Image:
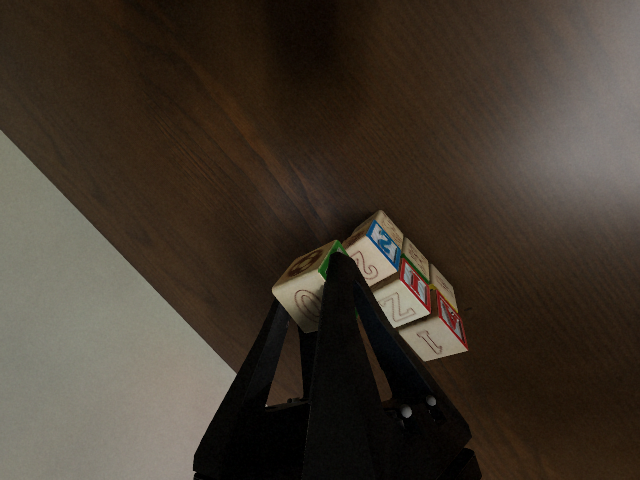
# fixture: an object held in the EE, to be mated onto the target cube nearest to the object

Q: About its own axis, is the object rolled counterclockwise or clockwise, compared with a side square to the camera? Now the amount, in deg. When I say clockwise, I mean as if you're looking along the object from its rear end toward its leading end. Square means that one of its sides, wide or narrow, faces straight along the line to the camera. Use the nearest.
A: Clockwise, 33°
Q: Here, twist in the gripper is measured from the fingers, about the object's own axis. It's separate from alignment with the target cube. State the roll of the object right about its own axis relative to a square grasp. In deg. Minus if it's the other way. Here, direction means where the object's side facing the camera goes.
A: 2
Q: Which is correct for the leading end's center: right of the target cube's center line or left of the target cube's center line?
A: Left
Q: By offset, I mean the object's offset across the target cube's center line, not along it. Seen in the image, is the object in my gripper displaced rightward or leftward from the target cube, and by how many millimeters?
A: Leftward, 15.8 mm
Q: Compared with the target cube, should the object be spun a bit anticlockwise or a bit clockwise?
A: anticlockwise
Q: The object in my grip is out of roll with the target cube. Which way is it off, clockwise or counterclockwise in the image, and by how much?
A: Clockwise, by 10°.
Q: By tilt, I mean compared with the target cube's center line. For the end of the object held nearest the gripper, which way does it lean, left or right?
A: right
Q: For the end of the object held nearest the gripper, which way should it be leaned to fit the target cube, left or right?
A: left
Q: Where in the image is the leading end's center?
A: [330, 269]
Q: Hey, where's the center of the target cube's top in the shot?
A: [362, 265]
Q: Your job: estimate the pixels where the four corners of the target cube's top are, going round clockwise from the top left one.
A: [331, 260], [366, 235], [398, 271], [360, 292]
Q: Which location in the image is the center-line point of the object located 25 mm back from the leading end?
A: [314, 299]
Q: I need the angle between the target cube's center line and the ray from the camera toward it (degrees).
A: 33°
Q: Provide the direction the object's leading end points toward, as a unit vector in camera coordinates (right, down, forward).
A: [0.34, -0.45, 0.83]
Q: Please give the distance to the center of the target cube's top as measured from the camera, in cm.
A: 14.3 cm
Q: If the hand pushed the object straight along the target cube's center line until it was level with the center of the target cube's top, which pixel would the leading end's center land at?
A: [340, 254]
